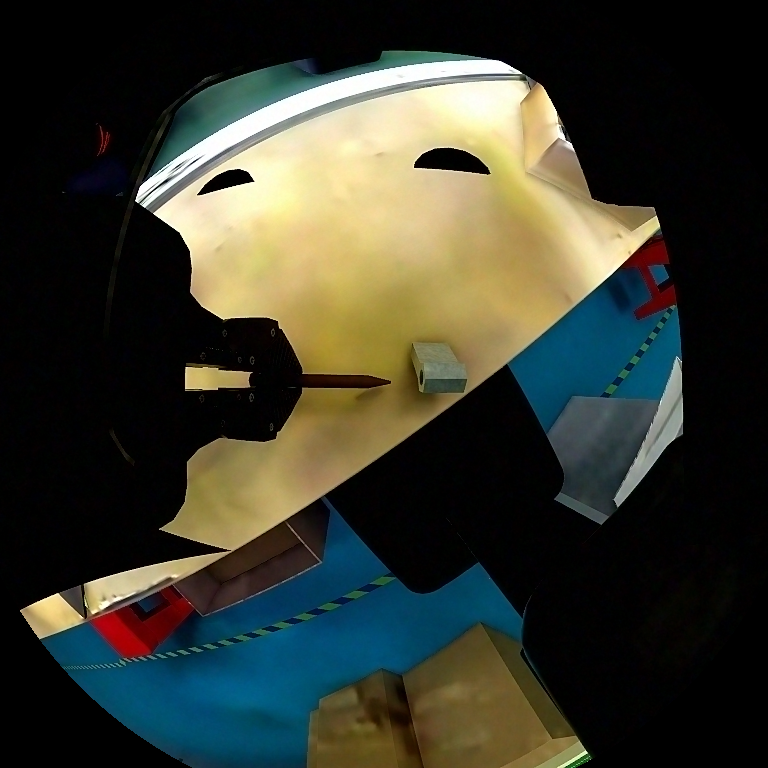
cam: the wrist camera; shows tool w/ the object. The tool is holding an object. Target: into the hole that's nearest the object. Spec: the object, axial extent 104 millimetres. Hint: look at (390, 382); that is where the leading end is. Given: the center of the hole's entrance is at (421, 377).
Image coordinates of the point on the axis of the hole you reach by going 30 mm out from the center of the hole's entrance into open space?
(381, 377)

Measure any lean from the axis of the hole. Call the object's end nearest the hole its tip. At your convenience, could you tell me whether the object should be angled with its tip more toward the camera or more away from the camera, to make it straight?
Toward

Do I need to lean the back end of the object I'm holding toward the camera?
No.

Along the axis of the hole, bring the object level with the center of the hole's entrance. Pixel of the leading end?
(421, 382)

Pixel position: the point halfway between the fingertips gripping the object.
(284, 380)

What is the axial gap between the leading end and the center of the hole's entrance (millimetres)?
23.2 mm

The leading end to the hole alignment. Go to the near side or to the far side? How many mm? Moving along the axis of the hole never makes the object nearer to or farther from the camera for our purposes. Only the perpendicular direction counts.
Can't tell exactly from this view: somewhere between 8.0 mm to the near side and 6.0 mm to the far side. I'd look again from closer, or from another side.

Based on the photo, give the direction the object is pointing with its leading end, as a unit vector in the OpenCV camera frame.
[0.99, 0.02, 0.17]
